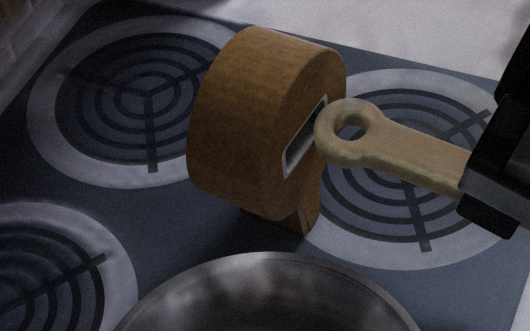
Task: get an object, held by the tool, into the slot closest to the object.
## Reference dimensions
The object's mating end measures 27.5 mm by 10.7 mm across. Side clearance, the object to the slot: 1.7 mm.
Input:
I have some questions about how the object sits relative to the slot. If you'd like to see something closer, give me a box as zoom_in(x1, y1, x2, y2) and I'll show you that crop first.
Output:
zoom_in(200, 0, 480, 280)
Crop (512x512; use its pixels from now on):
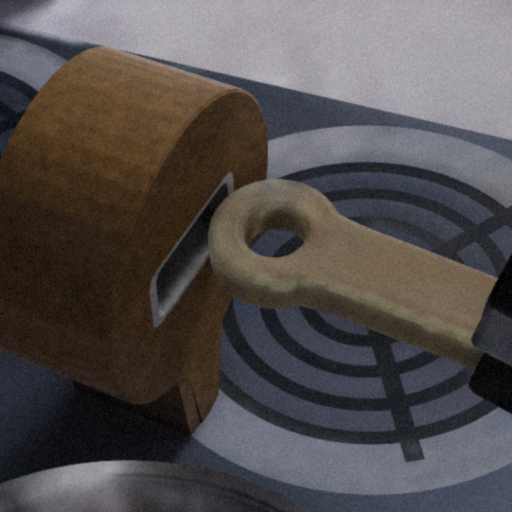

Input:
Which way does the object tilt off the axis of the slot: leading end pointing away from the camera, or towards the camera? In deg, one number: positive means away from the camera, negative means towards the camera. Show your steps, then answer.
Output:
Leading end at x=216, y=219
50 mm back along its center line: x=436, y=308
If it were straight, that would be at x=438, y=297
The difference has a component of 2.8 px away from the camera
At about 1.17 px/mm, that's 2.8 / 1.17 = 2.4 mm
Its back end leans asin(2.4 / 50) = 3° that way, so its leading end points towards the camera
Answer: -3

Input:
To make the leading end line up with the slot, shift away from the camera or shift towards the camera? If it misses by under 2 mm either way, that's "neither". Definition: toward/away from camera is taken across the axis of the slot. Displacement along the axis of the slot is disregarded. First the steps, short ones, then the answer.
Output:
Leading end at x=216, y=219, slot at x=193, y=249
Gap along the axis ≈ 0.8 mm
Pushed straight in, it lands at x=213, y=218
Its miss has a component of 8.1 px away from the camera
Scale that way ≈ 1.71 px/mm
Offset = 8.1 / 1.71 = 4.7 mm
Answer: towards

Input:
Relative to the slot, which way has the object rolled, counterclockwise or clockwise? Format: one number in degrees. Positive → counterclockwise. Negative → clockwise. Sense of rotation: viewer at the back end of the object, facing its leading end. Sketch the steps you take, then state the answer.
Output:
Across its leading end, its midline runs from x=202, y=241 to x=230, y=198
Matched to the slot, that would run from x=202, y=238 to x=230, y=201
So it's rolled about 7° counterclockwise
Answer: 7

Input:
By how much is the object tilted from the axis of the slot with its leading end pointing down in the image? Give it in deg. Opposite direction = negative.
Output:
-3

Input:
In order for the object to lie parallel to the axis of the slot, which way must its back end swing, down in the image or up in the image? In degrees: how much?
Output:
up, 3°
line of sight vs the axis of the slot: 69°
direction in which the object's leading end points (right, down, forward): [-0.86, -0.37, 0.34]
